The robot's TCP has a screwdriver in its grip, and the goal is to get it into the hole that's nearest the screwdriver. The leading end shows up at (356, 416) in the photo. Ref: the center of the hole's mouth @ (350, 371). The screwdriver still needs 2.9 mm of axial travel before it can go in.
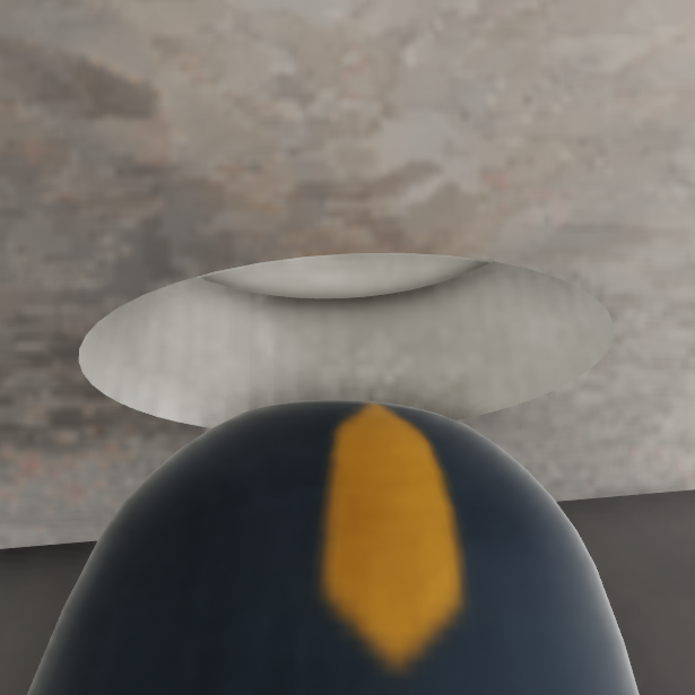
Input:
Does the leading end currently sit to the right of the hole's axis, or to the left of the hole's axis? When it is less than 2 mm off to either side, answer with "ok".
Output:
ok

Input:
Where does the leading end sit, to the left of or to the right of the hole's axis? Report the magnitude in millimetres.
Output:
Right, 0.2 mm

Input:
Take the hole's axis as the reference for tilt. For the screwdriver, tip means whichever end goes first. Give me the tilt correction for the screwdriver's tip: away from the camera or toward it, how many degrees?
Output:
Away from the camera, 3°

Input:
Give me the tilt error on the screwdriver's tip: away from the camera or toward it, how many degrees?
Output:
Toward the camera, 3°

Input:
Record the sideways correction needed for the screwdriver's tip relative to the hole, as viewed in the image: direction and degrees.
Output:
Left, 6°

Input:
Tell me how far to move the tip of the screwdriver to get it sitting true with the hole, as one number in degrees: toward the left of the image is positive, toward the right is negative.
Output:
6°
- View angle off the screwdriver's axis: 78°
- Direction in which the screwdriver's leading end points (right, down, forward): [0.05, -0.90, 0.43]
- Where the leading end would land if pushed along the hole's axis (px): (353, 371)
